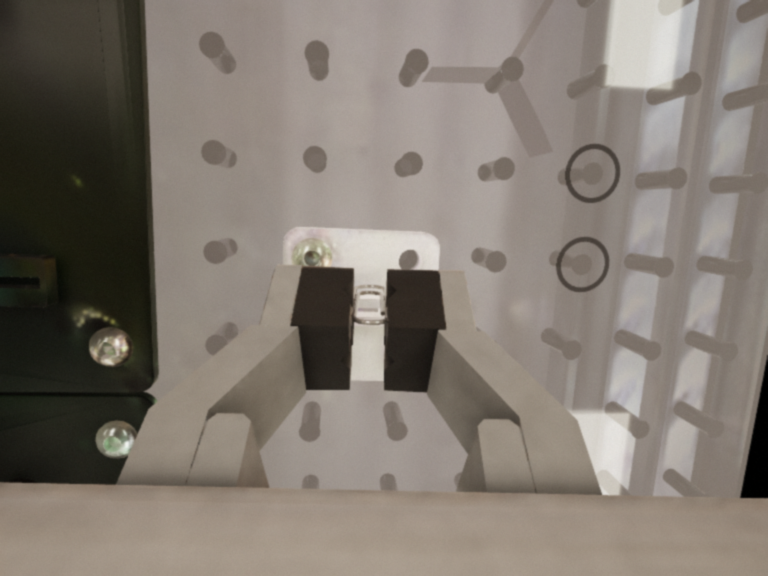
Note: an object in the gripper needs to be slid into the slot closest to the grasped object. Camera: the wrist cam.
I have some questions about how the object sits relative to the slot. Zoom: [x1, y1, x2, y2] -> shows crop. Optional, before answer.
[310, 240, 420, 350]
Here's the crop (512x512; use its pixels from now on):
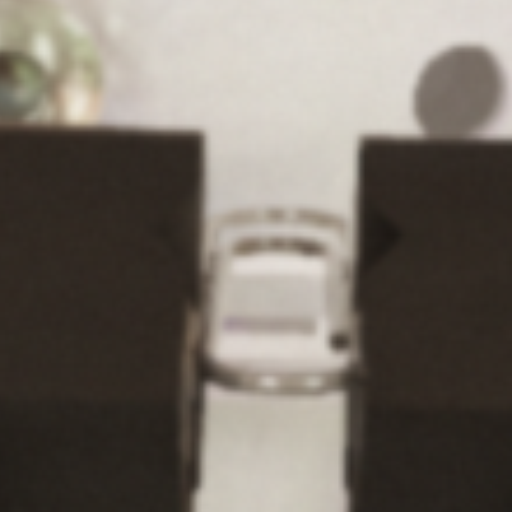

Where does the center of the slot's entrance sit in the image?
(238, 338)

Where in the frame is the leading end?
(281, 214)

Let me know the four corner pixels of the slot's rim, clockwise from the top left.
(147, 315), (330, 319), (328, 360), (146, 357)

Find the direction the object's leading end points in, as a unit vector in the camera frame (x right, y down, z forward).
[-0.02, -0.18, 0.98]

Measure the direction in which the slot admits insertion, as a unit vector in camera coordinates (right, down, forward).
[-0.10, -0.17, 0.98]

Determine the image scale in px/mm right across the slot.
18.8

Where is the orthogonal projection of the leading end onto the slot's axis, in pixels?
(241, 351)

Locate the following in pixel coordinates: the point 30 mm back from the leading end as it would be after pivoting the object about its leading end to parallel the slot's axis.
(339, 348)

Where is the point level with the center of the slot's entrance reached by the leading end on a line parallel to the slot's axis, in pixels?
(276, 204)

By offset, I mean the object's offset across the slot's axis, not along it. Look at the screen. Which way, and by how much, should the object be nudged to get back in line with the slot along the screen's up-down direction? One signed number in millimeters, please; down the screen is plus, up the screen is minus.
+7.2 mm

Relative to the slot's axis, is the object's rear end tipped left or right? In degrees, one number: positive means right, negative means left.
-5
